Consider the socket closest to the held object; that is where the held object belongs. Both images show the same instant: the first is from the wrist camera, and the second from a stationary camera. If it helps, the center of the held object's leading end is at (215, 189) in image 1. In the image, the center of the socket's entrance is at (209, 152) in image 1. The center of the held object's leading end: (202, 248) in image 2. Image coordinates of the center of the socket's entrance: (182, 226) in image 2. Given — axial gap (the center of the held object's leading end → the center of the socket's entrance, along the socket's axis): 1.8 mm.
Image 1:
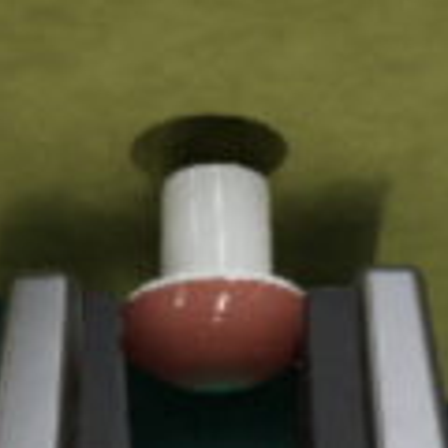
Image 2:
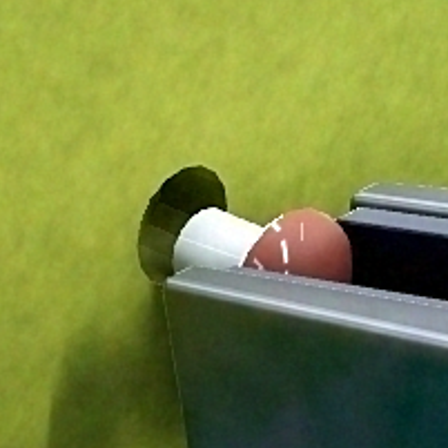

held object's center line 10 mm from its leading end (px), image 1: (217, 335)
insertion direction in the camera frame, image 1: [-0.06, -0.83, 0.56]
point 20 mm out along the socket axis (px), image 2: (375, 310)
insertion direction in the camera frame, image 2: [-0.63, -0.34, 0.70]
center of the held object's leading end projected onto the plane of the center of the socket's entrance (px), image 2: (186, 241)
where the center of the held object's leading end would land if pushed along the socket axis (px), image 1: (215, 163)
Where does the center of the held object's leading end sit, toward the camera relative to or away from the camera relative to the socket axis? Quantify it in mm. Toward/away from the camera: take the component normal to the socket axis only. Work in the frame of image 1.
away, 1.5 mm
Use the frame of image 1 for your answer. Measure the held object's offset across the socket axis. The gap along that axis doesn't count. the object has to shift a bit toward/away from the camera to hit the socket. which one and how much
toward, 1.5 mm
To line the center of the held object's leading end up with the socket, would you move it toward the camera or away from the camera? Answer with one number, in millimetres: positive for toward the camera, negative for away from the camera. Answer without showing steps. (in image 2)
+1.2
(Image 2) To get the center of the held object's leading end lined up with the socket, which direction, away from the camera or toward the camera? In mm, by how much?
toward, 1.2 mm
